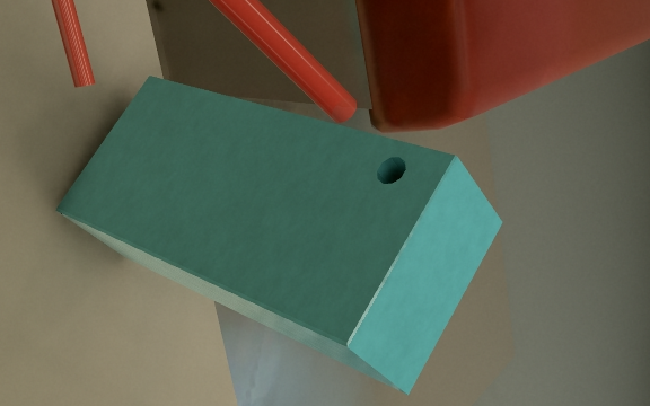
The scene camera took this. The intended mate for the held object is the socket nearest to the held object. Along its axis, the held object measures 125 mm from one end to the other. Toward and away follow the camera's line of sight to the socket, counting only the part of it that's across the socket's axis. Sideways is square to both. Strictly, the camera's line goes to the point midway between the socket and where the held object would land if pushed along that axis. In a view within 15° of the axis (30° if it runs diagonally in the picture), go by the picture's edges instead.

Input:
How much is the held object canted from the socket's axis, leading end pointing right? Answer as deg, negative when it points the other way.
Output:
5

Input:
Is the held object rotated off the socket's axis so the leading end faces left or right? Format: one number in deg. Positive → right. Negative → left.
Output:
5

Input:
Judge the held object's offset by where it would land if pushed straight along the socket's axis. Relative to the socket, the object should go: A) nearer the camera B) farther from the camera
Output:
B

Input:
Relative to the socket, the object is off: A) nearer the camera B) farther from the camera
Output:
A

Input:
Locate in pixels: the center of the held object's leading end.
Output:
(344, 110)

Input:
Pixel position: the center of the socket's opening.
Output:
(391, 170)

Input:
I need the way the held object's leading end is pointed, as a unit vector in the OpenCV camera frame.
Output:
[0.51, 0.43, 0.74]

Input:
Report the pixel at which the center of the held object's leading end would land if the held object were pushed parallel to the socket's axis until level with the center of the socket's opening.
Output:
(407, 188)

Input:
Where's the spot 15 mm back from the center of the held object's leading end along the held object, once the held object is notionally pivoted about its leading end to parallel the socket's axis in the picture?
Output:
(301, 56)
